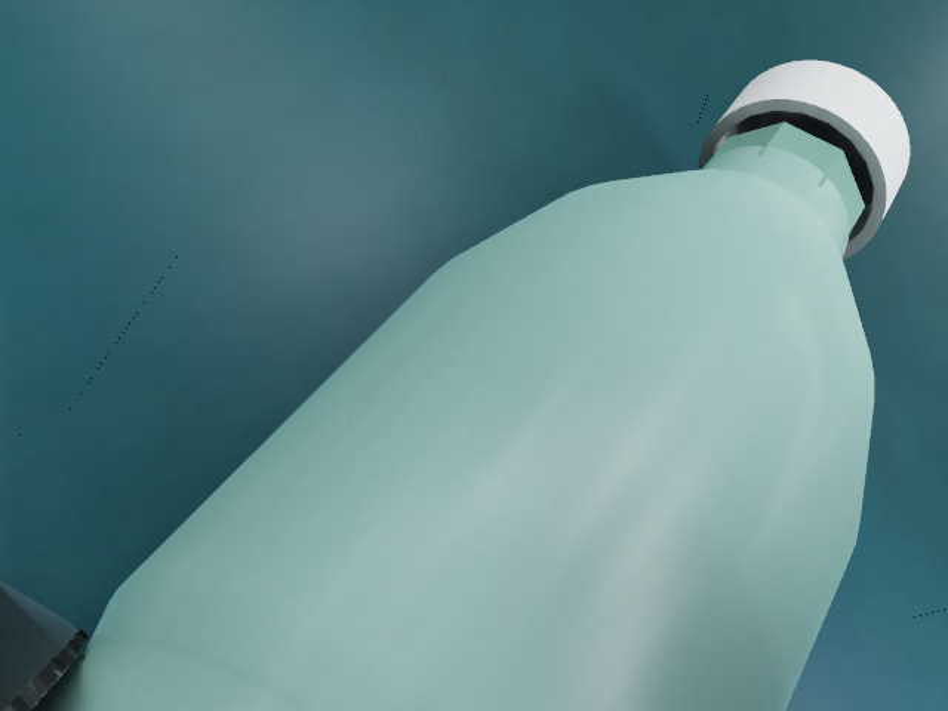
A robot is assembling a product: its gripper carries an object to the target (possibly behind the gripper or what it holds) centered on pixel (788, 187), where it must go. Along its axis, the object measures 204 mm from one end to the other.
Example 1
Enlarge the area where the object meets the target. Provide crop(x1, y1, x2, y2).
crop(418, 100, 948, 630)
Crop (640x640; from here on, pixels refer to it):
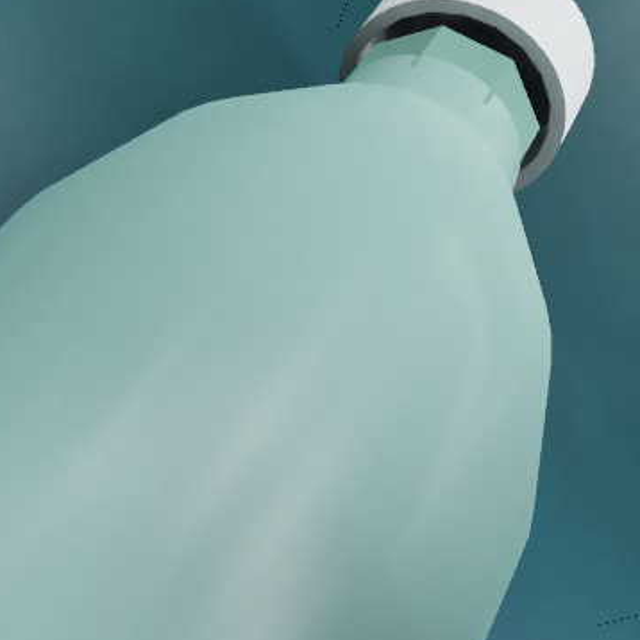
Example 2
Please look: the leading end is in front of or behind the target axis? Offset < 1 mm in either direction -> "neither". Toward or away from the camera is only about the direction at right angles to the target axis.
neither
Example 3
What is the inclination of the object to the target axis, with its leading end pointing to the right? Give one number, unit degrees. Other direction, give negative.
1
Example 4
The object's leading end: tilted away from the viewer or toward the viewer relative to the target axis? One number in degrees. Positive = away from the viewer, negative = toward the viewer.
1
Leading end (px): (441, 114)
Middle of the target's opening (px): (447, 104)
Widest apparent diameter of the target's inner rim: 203 px
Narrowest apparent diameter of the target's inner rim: 170 px
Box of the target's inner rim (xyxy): [353, 12, 549, 189]
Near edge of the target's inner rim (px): (497, 28)
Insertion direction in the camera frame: [0.50, -0.59, 0.64]
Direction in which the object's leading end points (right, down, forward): [0.51, -0.57, 0.65]
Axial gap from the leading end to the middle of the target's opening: 3.2 mm
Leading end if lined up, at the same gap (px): (439, 117)
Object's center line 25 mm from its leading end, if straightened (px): (372, 220)
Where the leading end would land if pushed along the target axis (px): (449, 101)
